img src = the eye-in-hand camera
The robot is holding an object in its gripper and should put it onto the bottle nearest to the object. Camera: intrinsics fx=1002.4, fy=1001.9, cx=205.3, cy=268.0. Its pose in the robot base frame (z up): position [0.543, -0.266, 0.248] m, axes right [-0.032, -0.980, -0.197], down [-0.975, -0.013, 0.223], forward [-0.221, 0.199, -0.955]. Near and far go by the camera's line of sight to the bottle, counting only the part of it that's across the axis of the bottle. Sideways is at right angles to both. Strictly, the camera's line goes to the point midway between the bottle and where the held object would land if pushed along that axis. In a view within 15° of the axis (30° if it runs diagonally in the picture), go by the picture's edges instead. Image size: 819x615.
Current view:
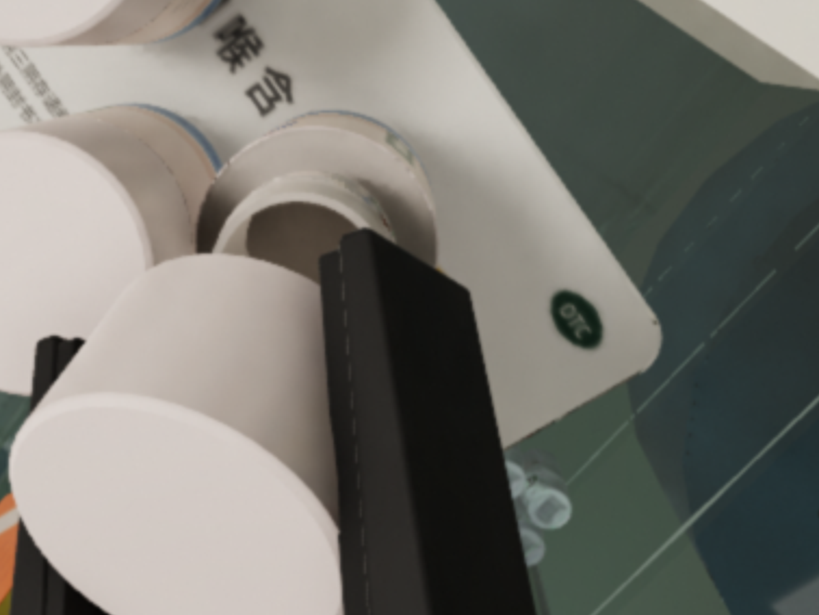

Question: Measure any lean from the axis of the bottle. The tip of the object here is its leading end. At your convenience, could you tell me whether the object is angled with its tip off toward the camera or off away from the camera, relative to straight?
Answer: Toward
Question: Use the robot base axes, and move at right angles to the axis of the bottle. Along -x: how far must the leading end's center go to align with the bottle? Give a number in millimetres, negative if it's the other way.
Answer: -9.0
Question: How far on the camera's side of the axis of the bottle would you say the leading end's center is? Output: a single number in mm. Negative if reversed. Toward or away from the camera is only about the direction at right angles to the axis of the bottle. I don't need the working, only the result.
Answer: -9.8
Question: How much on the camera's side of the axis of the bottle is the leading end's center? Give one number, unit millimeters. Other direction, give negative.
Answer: -9.8
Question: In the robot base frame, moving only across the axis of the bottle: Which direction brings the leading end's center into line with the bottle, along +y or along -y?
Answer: -y
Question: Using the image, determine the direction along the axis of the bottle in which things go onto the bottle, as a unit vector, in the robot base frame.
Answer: [0.00, 0.00, -1.00]
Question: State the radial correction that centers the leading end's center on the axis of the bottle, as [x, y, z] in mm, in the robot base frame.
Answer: [9.0, -4.1, 0.0]
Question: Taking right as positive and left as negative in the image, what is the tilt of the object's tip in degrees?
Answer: 2°
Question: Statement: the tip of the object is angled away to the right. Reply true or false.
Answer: true
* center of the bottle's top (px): (297, 282)
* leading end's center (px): (251, 384)
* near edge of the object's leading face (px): (299, 272)
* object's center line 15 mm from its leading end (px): (207, 467)
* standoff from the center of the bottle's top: 18.5 mm
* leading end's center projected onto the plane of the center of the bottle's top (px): (270, 342)
